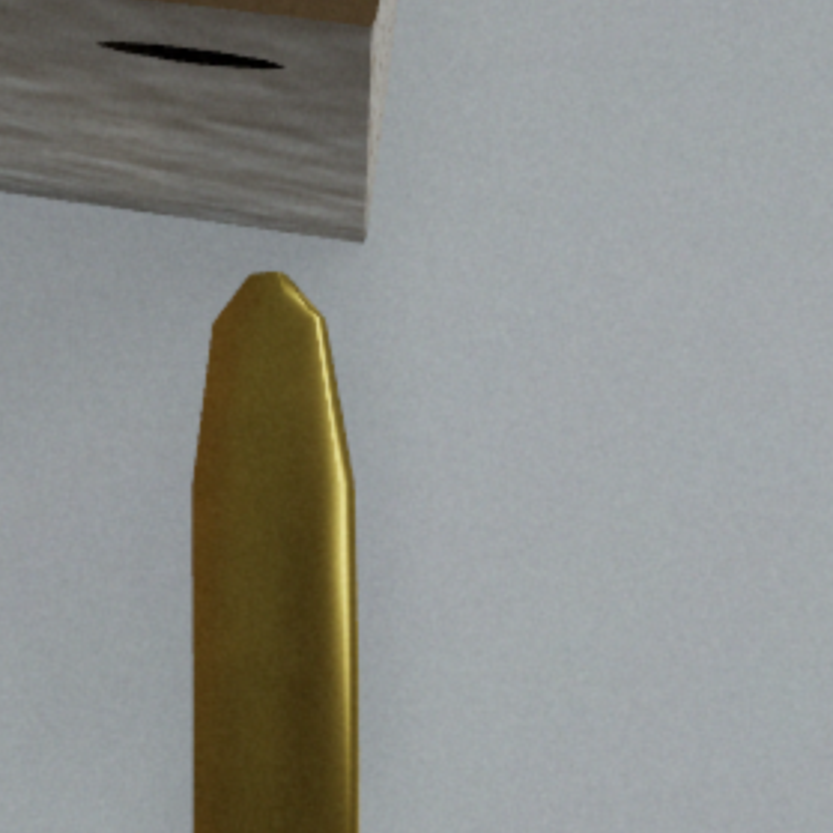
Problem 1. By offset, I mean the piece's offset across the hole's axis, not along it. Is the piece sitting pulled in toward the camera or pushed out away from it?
Pushed out away from the camera, 5.7 mm.
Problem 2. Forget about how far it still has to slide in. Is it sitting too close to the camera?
No
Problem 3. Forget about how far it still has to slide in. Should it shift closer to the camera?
Yes
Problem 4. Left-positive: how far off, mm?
-4.5 mm
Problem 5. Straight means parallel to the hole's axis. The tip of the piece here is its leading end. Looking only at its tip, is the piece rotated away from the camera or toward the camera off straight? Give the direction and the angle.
Away from the camera, 2°
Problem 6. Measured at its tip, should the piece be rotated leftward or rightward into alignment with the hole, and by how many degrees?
Rightward, 11°
